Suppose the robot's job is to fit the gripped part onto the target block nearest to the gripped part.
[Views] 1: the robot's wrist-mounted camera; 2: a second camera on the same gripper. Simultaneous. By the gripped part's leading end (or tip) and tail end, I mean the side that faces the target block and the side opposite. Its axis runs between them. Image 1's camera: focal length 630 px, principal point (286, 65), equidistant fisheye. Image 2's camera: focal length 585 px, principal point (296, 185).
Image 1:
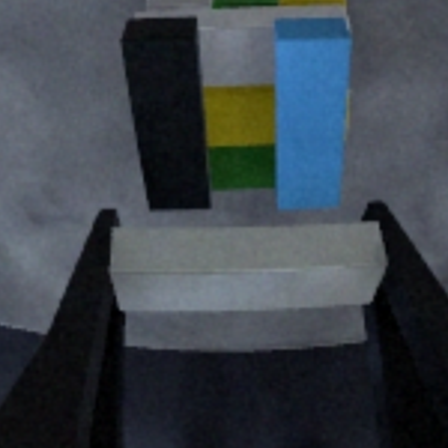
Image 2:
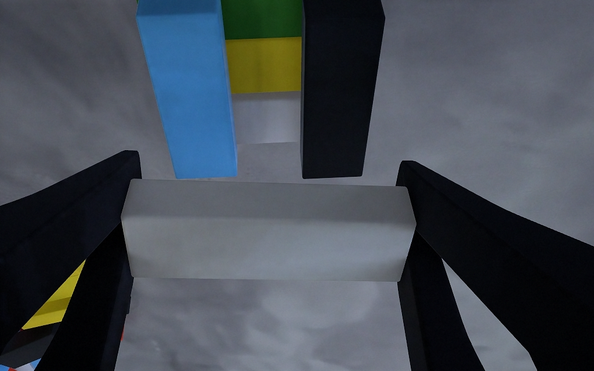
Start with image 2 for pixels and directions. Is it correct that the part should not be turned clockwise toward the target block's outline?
Yes

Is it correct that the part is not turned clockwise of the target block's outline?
No

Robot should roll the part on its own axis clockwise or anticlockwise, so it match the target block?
anticlockwise

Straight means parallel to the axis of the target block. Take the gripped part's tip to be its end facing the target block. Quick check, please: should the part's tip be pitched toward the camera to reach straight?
Yes

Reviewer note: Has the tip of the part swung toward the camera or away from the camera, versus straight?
The tip has swung 10° away from the camera.

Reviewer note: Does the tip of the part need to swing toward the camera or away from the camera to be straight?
The tip needs to swing 10° toward the camera.

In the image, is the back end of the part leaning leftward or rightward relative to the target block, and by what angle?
Leftward, 2°

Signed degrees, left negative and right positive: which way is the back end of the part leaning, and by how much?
-2°

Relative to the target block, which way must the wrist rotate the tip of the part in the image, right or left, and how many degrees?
Left, 2 degrees
